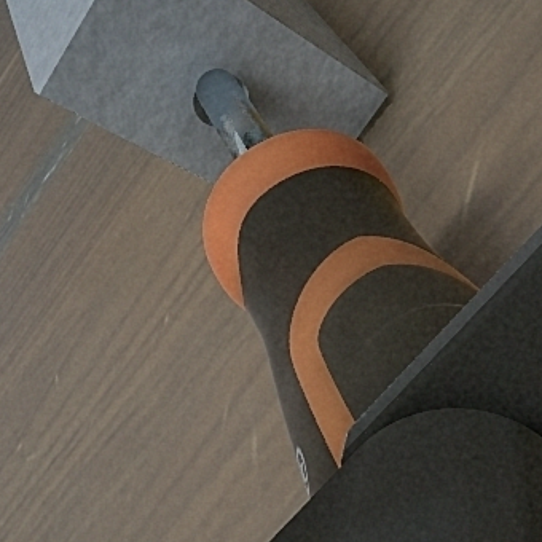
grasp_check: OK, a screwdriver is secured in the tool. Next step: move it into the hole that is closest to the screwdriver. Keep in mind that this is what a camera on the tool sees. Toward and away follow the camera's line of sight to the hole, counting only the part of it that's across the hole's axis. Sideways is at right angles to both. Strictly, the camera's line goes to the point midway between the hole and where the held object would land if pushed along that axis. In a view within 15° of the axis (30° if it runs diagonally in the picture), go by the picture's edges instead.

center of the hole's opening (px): (221, 100)
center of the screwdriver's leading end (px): (216, 88)
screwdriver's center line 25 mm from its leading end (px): (253, 147)
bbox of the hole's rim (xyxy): [193, 73, 248, 127]
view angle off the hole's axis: 28°
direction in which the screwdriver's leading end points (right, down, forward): [-0.39, -0.63, 0.68]
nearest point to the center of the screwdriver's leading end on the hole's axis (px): (223, 103)
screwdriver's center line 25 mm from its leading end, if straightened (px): (251, 145)

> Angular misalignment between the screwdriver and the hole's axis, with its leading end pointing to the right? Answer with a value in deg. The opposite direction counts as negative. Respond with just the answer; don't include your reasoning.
0

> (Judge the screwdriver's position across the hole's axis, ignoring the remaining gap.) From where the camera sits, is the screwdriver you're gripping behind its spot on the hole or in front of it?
In front

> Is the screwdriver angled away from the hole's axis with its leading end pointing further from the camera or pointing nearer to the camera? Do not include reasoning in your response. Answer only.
nearer

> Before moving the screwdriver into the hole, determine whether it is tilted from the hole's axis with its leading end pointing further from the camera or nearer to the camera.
nearer
